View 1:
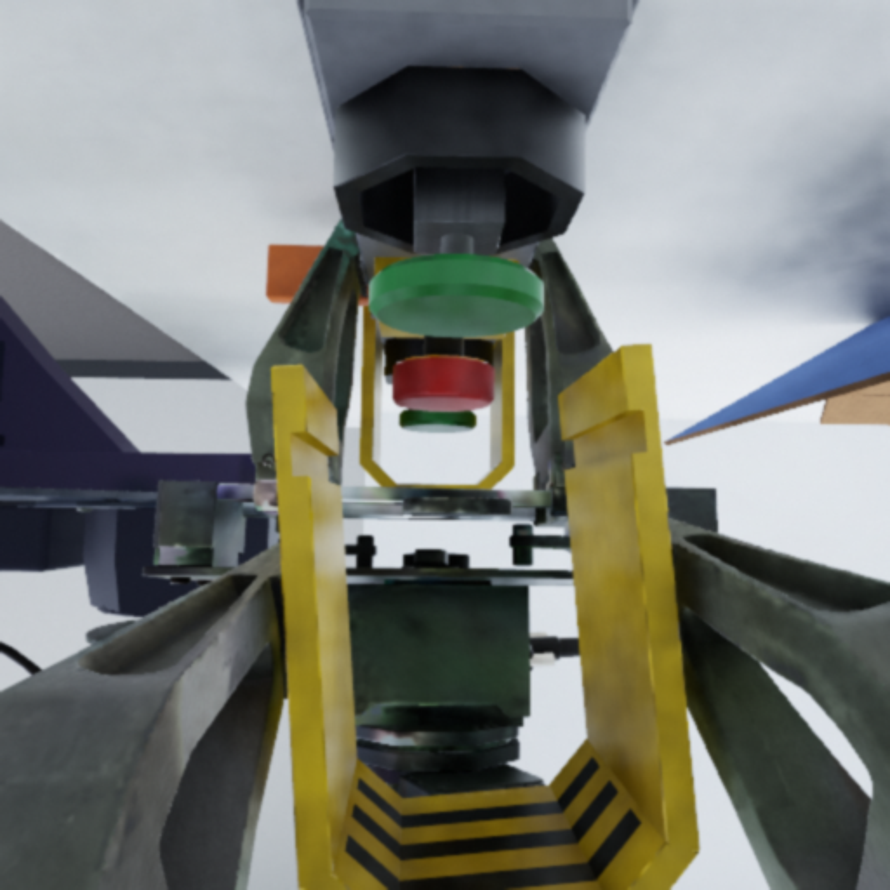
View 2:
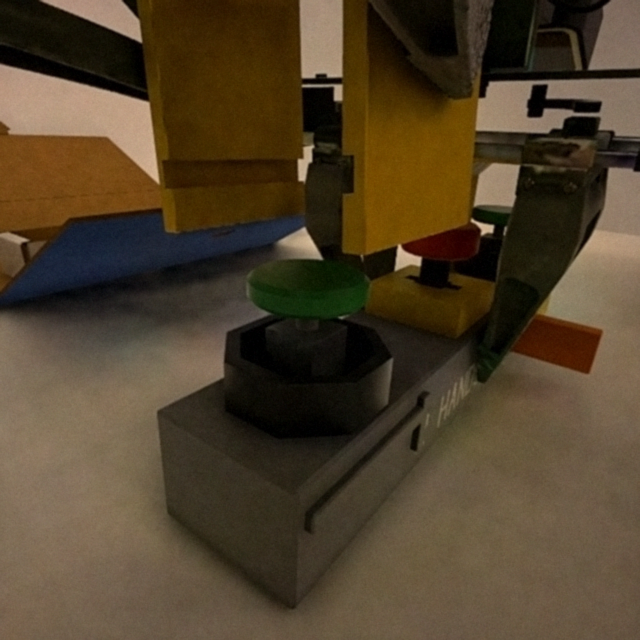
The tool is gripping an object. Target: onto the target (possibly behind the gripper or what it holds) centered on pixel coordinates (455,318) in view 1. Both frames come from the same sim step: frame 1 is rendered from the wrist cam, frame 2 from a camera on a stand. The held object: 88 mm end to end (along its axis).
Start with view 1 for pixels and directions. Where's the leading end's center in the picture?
(454, 382)

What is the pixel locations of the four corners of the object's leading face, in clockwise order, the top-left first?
(270, 366), (652, 342), (579, 393), (313, 410)

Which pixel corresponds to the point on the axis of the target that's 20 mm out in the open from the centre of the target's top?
(454, 426)

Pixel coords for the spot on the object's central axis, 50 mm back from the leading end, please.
(474, 654)

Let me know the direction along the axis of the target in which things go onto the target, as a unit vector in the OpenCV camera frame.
[0.01, -1.00, 0.10]

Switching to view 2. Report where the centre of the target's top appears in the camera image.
(309, 273)

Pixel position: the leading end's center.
(318, 228)

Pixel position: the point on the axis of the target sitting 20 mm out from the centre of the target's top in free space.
(312, 193)

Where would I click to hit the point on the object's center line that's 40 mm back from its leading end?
(315, 49)

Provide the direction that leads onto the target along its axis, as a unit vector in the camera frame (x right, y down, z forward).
[-0.05, 0.92, 0.38]

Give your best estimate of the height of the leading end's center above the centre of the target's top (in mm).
11 mm

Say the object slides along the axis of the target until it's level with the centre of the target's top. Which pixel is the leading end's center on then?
(316, 270)

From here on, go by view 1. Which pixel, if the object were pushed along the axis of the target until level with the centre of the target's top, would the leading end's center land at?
(455, 323)

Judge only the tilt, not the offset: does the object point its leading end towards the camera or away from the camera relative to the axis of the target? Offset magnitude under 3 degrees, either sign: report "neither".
neither

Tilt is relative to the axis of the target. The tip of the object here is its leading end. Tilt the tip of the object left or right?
Right

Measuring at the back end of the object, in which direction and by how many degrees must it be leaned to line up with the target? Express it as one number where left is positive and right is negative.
+5°

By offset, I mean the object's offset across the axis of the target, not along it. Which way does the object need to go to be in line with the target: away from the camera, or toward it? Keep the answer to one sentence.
It needs to go toward the camera.
